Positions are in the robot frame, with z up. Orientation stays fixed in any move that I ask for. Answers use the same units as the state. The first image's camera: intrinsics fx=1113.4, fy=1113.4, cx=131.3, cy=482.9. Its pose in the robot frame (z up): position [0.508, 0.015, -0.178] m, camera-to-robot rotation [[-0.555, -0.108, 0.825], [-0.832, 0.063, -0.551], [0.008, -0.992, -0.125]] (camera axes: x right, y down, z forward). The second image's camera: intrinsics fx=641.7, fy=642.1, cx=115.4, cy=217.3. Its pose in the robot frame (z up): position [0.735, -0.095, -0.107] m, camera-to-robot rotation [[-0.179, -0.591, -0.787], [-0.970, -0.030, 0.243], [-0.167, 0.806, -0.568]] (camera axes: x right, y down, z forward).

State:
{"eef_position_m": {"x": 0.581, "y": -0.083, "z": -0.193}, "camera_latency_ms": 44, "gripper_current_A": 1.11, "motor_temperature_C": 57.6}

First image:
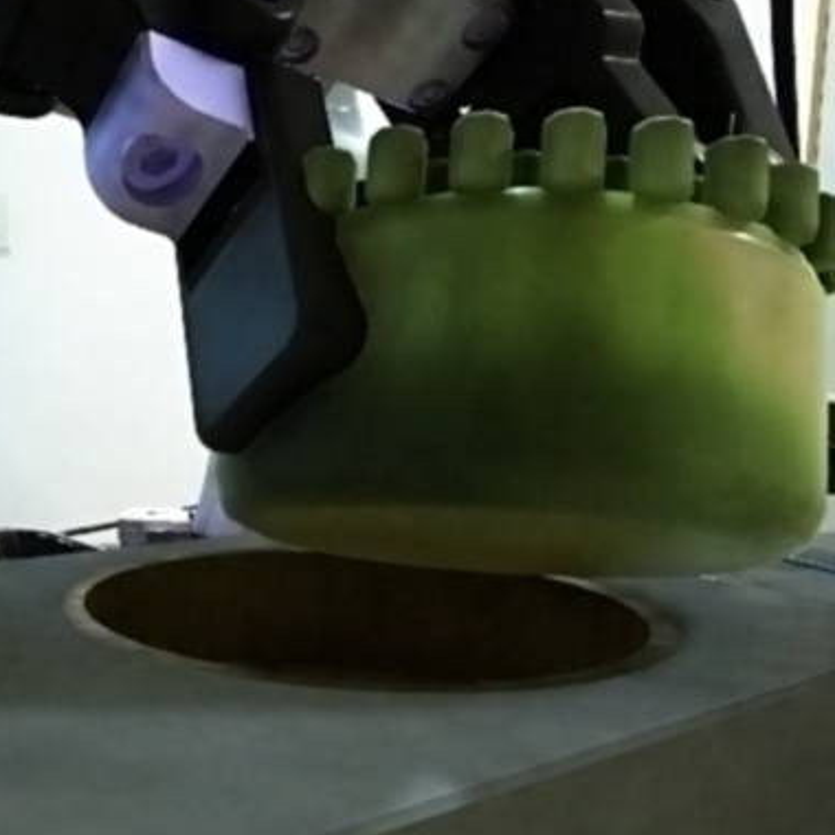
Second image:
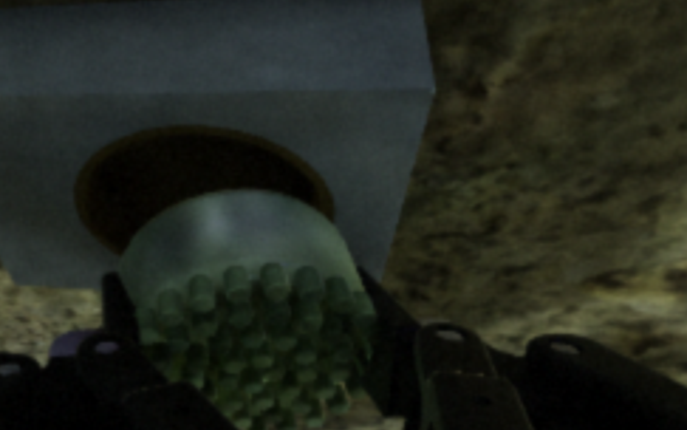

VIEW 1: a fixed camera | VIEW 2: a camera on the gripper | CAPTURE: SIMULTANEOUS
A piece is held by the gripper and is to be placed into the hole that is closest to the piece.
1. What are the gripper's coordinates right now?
{"x": 0.581, "y": -0.083, "z": -0.193}
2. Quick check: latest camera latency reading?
44 ms
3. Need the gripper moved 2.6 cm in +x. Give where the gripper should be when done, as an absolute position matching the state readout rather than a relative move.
{"x": 0.607, "y": -0.083, "z": -0.193}
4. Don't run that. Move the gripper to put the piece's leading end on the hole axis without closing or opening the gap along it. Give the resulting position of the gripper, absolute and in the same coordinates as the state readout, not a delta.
{"x": 0.594, "y": -0.076, "z": -0.193}
